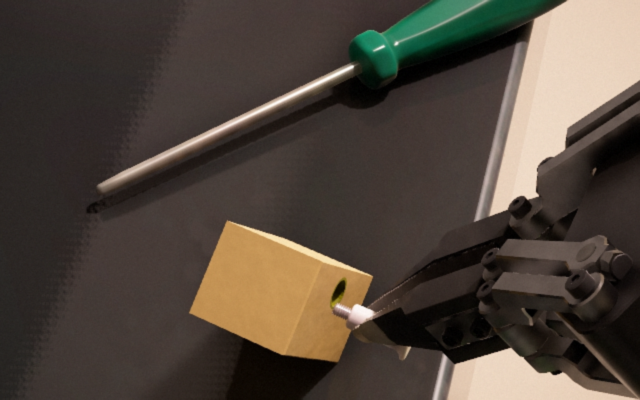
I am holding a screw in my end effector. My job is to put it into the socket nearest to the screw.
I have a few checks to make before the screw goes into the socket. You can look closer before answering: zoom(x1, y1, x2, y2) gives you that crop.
zoom(290, 250, 390, 350)
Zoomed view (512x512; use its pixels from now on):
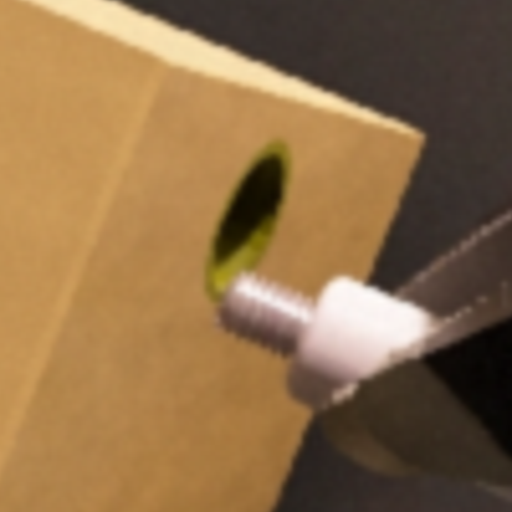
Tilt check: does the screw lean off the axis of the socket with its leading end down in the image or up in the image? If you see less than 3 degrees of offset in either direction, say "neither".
neither
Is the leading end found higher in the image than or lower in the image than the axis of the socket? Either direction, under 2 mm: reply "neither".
Lower
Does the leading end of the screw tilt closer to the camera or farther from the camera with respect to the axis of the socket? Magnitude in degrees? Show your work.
If it were straight, the screw would be seen about 71° from end-on
It's seen about 84° from end-on
Its back end leans 84 - 71 = 13° farther from the camera, so its leading end points closer to the camera
Answer: 13 degrees closer
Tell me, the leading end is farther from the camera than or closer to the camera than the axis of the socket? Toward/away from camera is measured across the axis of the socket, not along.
Closer
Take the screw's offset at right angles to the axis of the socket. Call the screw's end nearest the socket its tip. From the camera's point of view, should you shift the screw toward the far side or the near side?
The far side
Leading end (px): (223, 296)
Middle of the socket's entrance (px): (248, 221)
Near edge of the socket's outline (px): (226, 211)
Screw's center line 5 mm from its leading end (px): (308, 334)
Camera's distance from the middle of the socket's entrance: 51.6 cm
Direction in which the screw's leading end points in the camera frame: [-0.91, -0.40, 0.14]
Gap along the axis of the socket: 4.0 mm
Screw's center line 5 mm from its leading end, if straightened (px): (304, 331)
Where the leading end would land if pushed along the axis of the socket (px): (160, 268)
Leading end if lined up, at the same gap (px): (310, 248)
